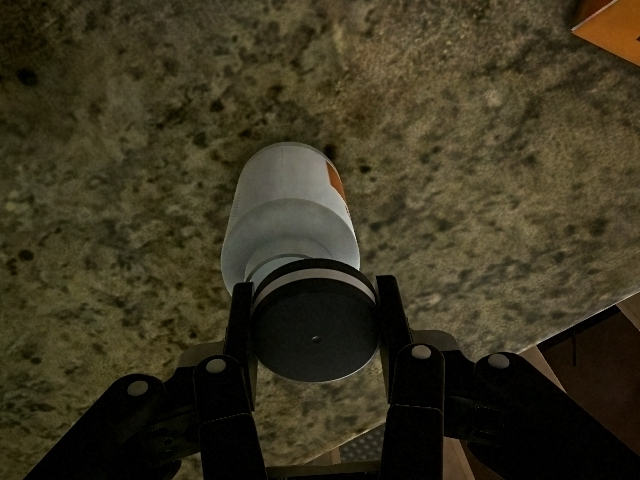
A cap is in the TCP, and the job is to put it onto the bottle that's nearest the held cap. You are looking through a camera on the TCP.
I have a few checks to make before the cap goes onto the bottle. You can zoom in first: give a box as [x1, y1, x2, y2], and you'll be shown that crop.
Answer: [170, 150, 430, 410]
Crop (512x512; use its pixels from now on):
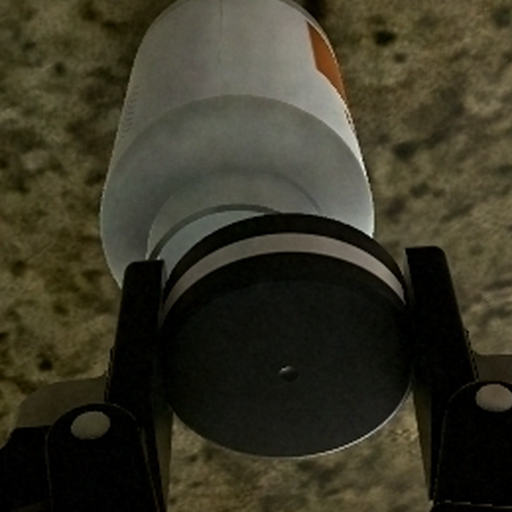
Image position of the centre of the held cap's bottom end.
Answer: (285, 309)
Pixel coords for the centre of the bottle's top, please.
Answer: (238, 289)
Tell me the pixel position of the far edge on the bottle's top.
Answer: (243, 370)
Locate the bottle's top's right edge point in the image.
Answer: (334, 284)
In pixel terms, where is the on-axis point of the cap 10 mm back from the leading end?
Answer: (287, 353)
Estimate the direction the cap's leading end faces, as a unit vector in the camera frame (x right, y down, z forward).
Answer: [-0.04, -0.58, 0.82]
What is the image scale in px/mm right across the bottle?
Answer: 6.0
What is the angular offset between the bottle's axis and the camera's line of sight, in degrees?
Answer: 30
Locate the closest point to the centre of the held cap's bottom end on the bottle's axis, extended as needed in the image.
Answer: (238, 310)
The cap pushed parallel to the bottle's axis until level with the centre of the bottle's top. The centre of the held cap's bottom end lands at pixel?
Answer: (283, 289)
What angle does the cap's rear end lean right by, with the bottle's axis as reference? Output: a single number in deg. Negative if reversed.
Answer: -1
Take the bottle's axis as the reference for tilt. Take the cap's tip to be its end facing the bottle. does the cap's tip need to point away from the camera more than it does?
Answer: yes
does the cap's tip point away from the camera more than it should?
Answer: no
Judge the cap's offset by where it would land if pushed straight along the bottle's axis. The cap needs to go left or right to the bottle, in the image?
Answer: Left
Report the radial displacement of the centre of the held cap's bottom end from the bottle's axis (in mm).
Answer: 7.4
